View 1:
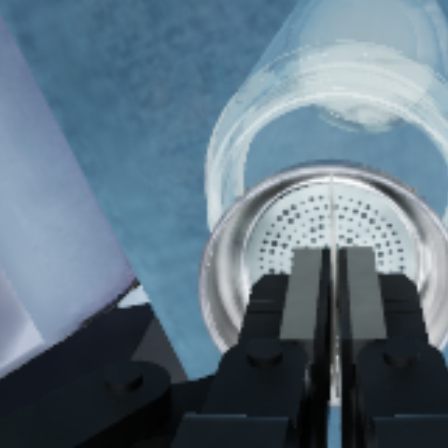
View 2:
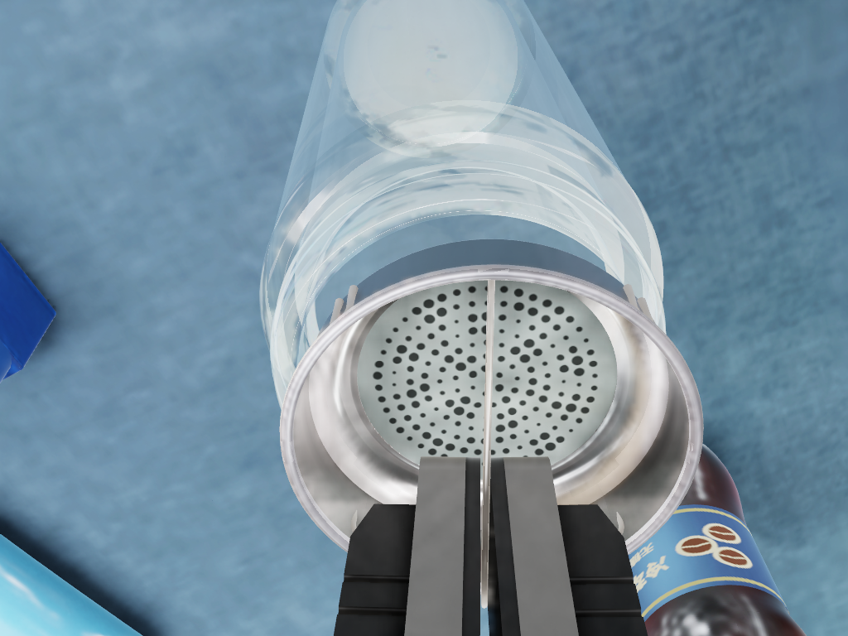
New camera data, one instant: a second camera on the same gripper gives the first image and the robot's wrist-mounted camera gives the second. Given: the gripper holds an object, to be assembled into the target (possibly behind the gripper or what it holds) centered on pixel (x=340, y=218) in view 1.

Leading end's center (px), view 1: [331, 262]
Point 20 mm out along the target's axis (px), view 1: [333, 256]
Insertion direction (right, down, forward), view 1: [0.07, -0.38, 0.92]
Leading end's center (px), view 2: [485, 380]
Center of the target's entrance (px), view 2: [470, 376]
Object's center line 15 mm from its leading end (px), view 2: [489, 452]
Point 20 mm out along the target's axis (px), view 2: [483, 463]
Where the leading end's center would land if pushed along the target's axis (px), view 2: [479, 342]
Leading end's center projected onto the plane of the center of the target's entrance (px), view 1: [335, 243]

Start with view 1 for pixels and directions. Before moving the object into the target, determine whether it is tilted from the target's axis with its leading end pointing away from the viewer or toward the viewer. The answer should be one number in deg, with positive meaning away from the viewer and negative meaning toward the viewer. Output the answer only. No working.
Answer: +2

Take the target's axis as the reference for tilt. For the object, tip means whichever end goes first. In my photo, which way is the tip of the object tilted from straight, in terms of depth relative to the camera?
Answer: Away from the camera

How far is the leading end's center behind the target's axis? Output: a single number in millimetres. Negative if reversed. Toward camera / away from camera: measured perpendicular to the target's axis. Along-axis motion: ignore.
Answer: +6.1

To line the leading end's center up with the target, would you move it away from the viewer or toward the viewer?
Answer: Toward

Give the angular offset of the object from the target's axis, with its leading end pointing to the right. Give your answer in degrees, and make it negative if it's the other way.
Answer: -3
